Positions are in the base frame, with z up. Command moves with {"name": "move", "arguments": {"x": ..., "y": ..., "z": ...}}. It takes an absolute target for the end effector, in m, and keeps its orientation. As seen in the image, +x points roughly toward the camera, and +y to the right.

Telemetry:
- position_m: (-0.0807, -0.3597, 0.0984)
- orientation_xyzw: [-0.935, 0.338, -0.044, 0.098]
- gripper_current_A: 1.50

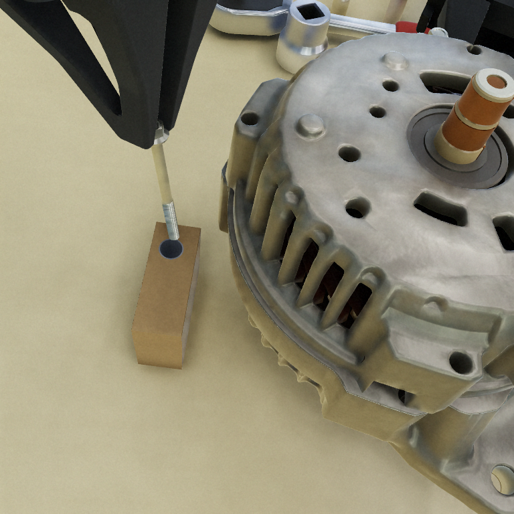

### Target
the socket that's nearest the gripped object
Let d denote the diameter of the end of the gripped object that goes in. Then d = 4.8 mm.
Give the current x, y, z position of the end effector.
(-0.0807, -0.3597, 0.0984)
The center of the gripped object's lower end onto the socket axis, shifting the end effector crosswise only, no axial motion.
{"name": "move", "arguments": {"x": -0.0755, "y": -0.3612, "z": 0.0984}}
